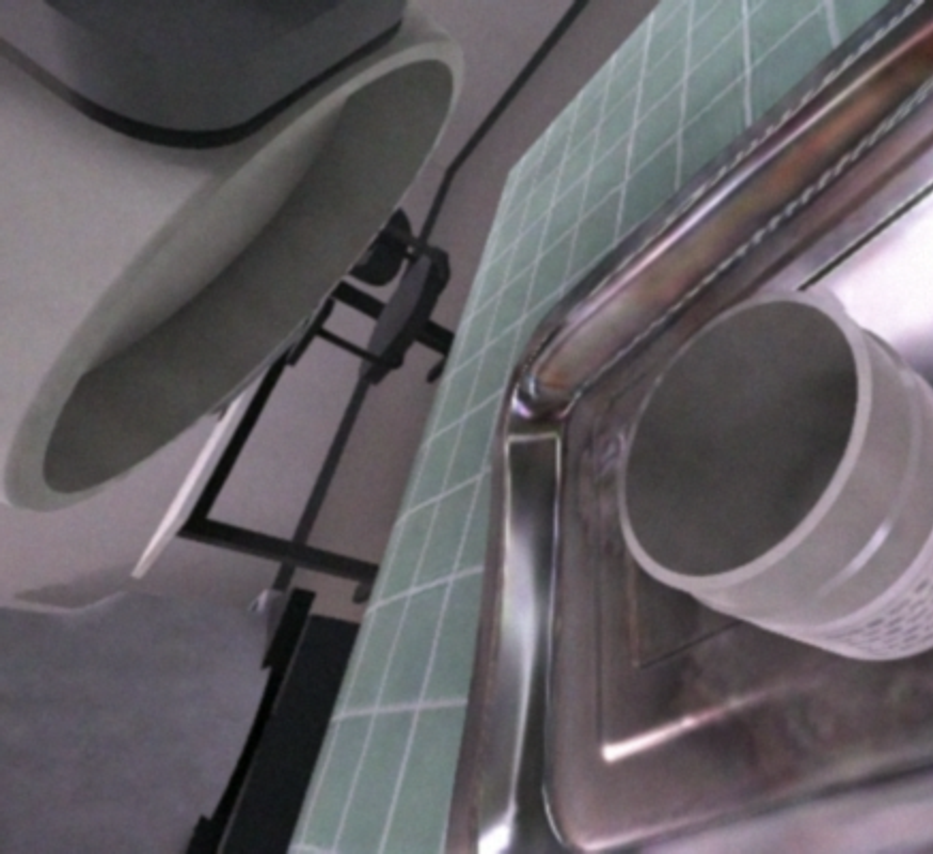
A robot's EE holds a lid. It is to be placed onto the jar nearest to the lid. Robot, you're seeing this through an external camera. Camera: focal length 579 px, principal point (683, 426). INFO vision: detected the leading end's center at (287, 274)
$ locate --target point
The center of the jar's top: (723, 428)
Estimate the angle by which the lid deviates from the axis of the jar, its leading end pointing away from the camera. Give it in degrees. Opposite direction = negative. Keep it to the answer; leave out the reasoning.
-12
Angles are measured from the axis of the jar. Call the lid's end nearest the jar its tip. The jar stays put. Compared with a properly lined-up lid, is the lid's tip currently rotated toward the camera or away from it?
The tip is rotated 12° toward the camera.
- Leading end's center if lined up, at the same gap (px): (341, 186)
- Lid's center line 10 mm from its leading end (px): (177, 196)
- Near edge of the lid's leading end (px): (172, 234)
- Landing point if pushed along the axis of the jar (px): (673, 475)
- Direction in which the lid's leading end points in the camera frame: [0.70, 0.59, 0.40]
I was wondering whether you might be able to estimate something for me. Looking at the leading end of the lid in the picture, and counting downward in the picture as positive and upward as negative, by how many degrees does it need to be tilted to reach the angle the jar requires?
-8°
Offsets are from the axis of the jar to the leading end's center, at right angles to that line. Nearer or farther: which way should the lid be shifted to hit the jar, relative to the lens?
Nearer
